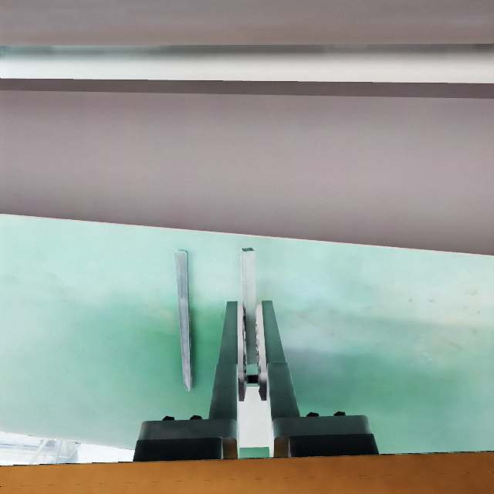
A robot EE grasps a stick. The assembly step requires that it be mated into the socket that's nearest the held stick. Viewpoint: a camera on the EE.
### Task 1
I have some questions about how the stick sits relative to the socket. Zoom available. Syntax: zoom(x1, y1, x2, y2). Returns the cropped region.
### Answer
zoom(190, 290, 320, 420)
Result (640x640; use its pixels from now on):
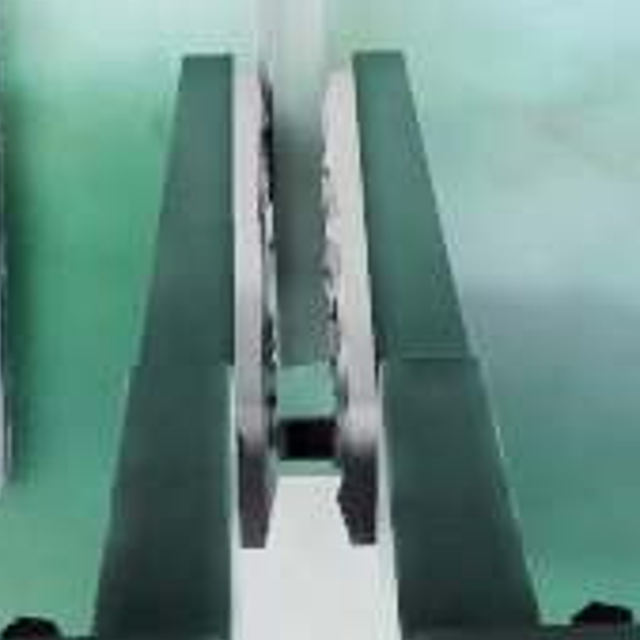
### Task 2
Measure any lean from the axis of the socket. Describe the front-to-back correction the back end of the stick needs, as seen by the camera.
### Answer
Leaning away from the camera
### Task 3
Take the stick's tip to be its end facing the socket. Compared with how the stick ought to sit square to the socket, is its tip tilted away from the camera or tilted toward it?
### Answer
Away from the camera
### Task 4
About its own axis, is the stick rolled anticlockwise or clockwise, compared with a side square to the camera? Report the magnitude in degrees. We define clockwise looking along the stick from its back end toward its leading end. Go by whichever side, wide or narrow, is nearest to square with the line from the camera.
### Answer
Can't tell exactly from this view: probably between 3° anticlockwise and 31° anticlockwise. A closer look or another angle would help.
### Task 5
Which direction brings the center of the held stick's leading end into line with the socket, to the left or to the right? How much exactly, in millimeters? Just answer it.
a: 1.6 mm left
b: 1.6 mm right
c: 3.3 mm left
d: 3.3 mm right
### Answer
b
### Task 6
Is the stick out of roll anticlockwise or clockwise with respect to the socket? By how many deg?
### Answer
Unclear from this view: probably between 13° anticlockwise and 41° anticlockwise. I'd look again from closer, or from another side.
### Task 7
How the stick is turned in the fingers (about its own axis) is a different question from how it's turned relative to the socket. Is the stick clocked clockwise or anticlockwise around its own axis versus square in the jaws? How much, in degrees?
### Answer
Unclear from this view: somewhere between 9° anticlockwise and 37° anticlockwise. A closer look or another angle would help.
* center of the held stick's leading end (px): [296, 351]
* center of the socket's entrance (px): [316, 438]
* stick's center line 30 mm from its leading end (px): [289, 43]
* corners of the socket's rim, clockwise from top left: [285, 421], [347, 420], [348, 455], [284, 457]
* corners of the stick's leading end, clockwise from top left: [260, 341], [314, 331], [333, 361], [278, 372]
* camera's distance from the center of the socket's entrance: 21.1 cm
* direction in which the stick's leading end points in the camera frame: [0.02, 0.95, 0.30]
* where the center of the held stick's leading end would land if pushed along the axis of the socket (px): [299, 440]
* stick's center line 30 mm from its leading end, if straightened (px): [288, 36]
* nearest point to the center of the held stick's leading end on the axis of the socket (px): [314, 349]
